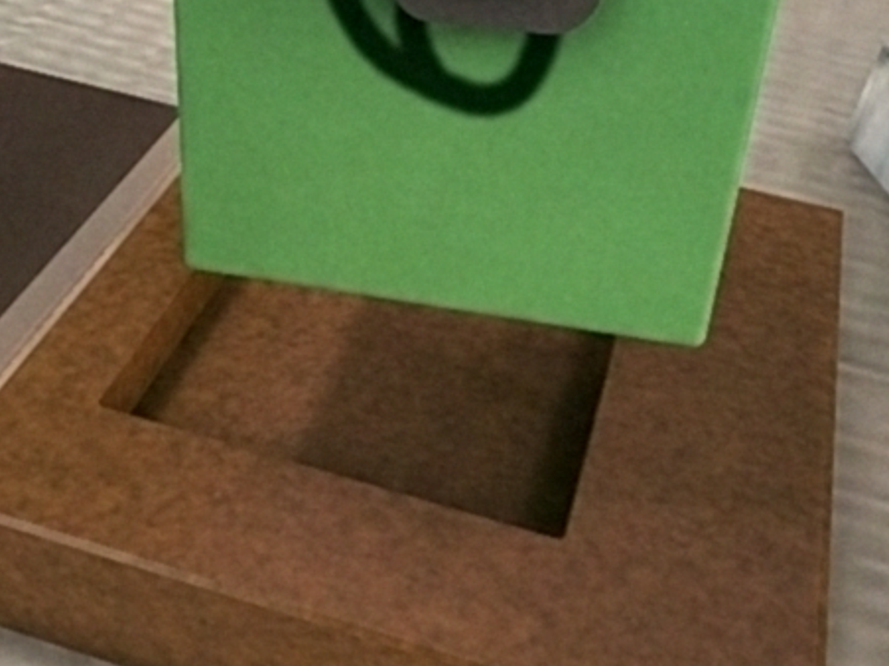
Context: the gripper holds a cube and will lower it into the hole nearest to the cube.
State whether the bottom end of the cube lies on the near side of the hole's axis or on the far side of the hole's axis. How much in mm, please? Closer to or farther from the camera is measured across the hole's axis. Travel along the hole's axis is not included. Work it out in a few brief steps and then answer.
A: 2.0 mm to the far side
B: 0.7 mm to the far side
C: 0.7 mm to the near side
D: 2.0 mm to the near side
Lower end at x=481, y=208, hole at x=390, y=331
Gap along the axis ≈ 26.0 mm
Pushed straight in, it lands at x=453, y=350
Its miss has a component of 7.8 px to the near side
Scale that way ≈ 3.81 px/mm
Offset = 7.8 / 3.81 = 2.0 mm
Answer: D
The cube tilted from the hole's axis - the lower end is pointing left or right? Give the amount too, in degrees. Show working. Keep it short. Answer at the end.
Lower end at x=481, y=208
20 mm back along its center line: x=495, y=68
If it were straight, that would be at x=508, y=78
The difference has a component of 13.8 px left
At about 7.51 px/mm, that's 13.8 / 7.51 = 1.8 mm
Its top leans asin(1.8 / 20) = 5° that way, so its lower end points right
Answer: 5 deg right
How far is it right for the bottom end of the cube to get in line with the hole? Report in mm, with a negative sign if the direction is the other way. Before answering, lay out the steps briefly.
Lower end at x=481, y=208, hole at x=390, y=331
Gap along the axis ≈ 26.0 mm
Pushed straight in, it lands at x=453, y=350
Its miss has a component of 65.3 px right
Scale that way ≈ 6.31 px/mm
Offset = 65.3 / 6.31 = 10.3 mm
Answer: -10.3
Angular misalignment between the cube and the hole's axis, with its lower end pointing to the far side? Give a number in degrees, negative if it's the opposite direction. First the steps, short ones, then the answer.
If it were straight, the cube would be seen about 59° from end-on
It's seen about 67° from end-on
Its top leans 67 - 59 = 8° to the far side, so its lower end points to the near side
Answer: -8
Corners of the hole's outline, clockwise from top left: x=261, y=177, x=634, y=271, x=564, y=541, x=95, y=404
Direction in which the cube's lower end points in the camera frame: [-0.02, 0.82, 0.57]
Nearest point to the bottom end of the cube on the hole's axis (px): x=412, y=189
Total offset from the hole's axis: 10.6 mm
